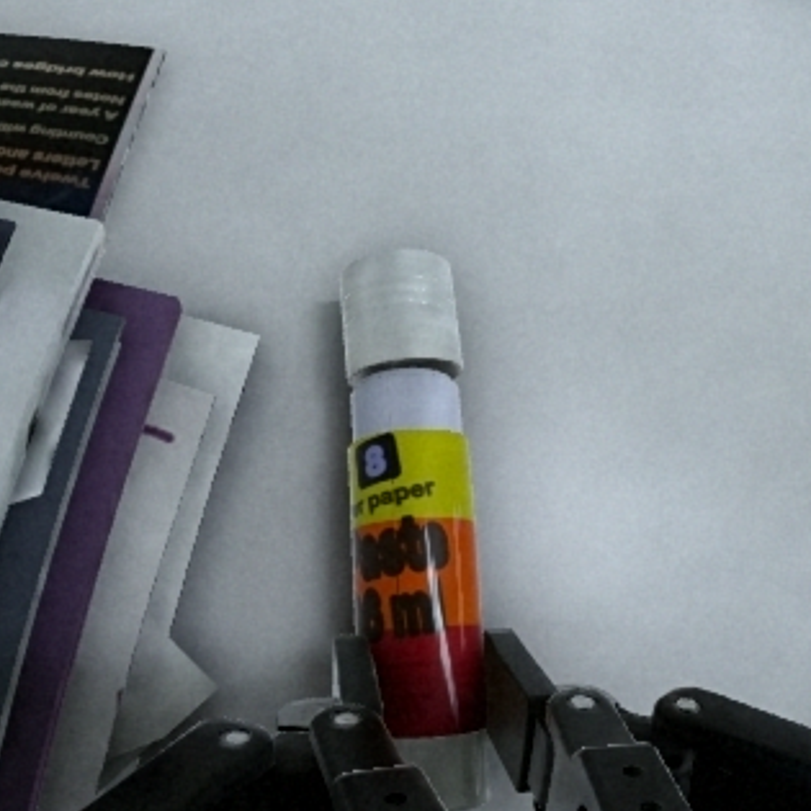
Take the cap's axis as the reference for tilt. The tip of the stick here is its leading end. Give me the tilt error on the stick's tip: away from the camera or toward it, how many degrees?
Away from the camera, 3°
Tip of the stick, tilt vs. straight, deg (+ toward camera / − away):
-3°
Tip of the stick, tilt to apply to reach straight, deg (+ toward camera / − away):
3°
